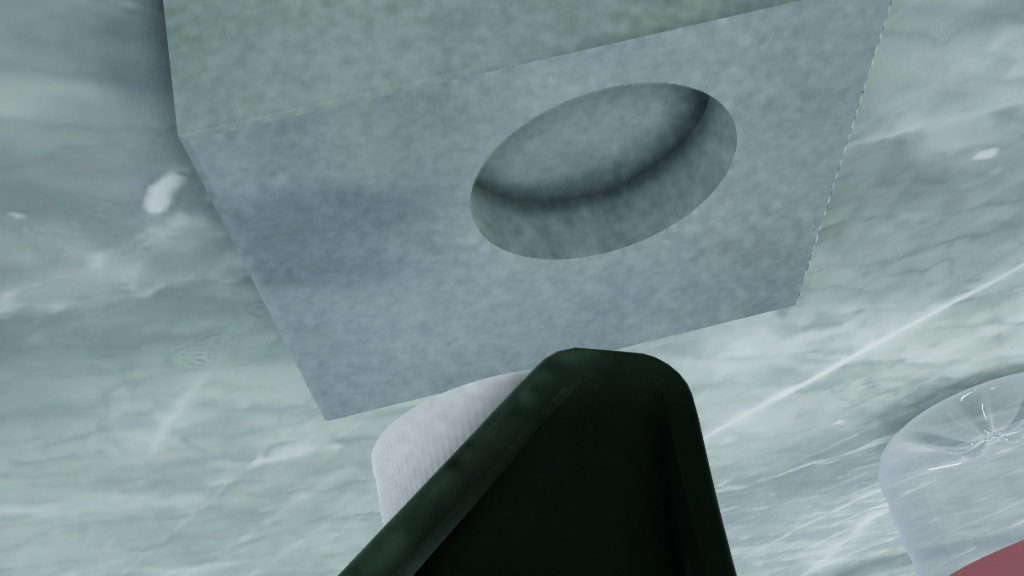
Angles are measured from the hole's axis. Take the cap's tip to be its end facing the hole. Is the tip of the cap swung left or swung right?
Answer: It's swung right.
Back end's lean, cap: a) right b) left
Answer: b
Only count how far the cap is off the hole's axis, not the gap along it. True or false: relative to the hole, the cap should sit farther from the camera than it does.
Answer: False
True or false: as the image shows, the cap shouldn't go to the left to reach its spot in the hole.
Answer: True
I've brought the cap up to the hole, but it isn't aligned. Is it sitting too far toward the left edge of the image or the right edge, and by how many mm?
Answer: The left edge, 17.7 mm
